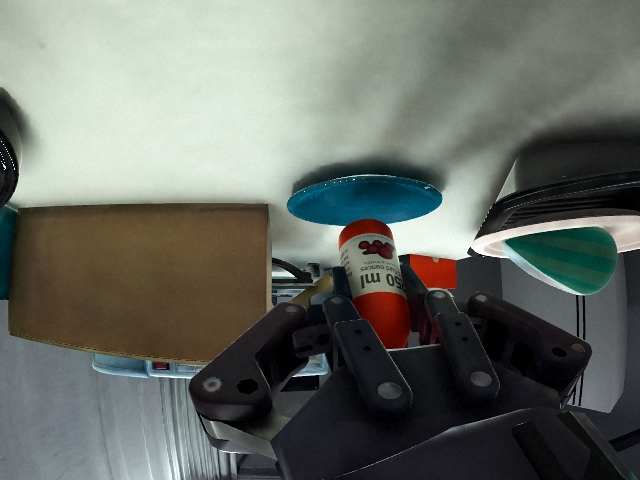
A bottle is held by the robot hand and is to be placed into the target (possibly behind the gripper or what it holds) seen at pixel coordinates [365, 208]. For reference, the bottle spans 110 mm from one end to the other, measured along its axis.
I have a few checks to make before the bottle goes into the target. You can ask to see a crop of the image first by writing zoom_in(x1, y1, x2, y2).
zoom_in(310, 140, 590, 420)
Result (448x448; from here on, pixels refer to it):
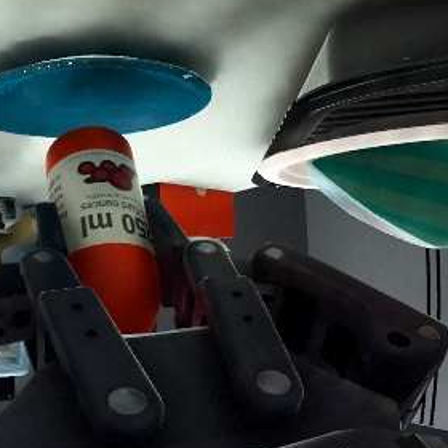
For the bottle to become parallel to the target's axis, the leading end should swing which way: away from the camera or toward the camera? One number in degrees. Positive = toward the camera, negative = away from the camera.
32
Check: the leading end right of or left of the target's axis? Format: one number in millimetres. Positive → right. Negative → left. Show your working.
Leading end at [88, 153], target at [88, 109]
Gap along the axis ≈ 17.5 mm
Pushed straight in, it lands at [85, 109]
Its miss has a component of 2.2 px left
Scale that way ≈ 2.52 px/mm
Offset = 2.2 / 2.52 = 0.9 mm
Answer: -0.9
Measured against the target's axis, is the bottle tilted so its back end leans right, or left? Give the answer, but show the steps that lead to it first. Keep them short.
Leading end at [88, 153]
50 mm back along its center line: [104, 264]
If it were straight, that would be at [92, 283]
The difference has a component of 11.5 px right
At about 2.85 px/mm, that's 11.5 / 2.85 = 4.0 mm
Its back end leans asin(4.0 / 50) = 5° that way, so its leading end points left
Answer: Right
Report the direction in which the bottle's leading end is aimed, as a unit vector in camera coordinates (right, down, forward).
[-0.01, -0.73, 0.69]
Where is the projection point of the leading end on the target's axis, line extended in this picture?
[90, 153]
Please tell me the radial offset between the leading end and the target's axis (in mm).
0.9 mm
